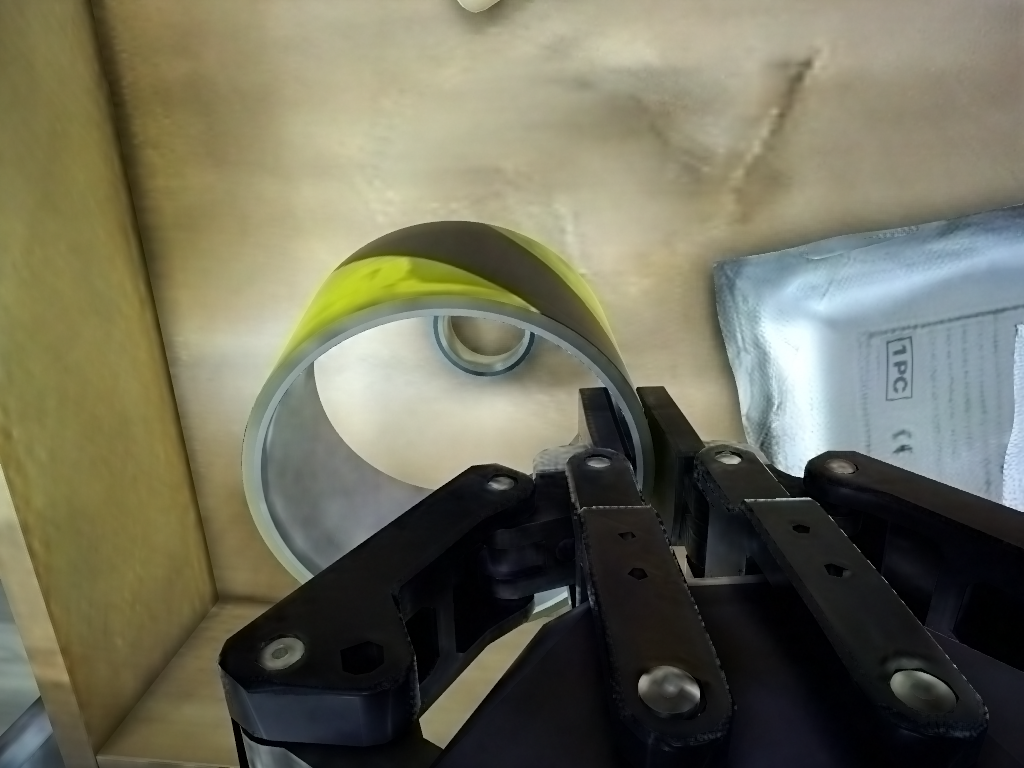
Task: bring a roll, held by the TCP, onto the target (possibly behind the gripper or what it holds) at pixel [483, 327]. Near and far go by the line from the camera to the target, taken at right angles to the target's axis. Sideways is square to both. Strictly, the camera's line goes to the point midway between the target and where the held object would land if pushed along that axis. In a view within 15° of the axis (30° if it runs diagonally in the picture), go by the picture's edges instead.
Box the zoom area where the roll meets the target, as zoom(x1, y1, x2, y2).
zoom(210, 150, 730, 670)
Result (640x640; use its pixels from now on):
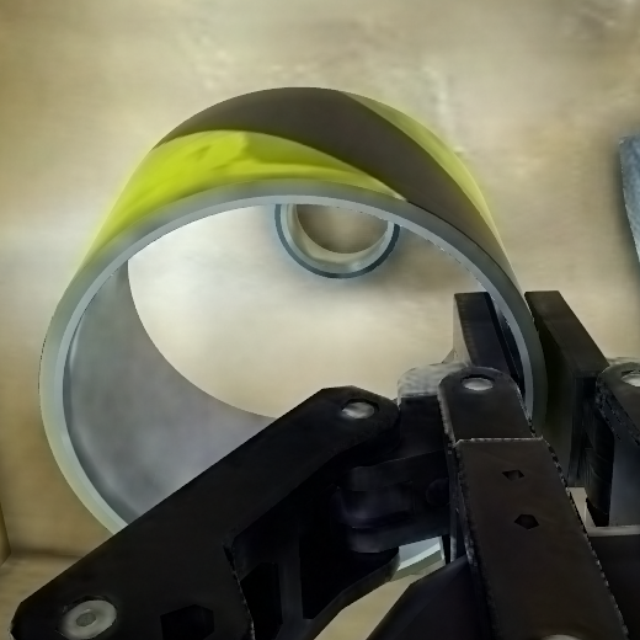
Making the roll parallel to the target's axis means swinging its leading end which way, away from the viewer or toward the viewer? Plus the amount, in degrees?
Away, 2°
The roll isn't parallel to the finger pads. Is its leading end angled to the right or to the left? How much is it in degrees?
0°
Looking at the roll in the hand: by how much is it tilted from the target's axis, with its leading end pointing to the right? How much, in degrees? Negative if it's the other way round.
-12
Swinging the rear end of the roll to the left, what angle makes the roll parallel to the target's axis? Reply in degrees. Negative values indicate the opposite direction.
12
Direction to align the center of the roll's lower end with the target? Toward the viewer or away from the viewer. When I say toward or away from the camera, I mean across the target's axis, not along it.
Toward
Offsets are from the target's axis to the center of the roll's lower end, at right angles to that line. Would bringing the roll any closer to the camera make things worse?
No
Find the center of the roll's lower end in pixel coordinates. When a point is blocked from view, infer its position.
[305, 277]
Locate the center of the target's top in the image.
[336, 218]
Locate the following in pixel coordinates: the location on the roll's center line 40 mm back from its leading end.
[299, 376]
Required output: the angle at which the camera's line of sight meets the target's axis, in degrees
18°
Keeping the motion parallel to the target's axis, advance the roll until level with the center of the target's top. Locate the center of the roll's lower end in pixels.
[335, 224]
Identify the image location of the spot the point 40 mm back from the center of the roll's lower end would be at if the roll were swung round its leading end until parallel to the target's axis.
[263, 351]
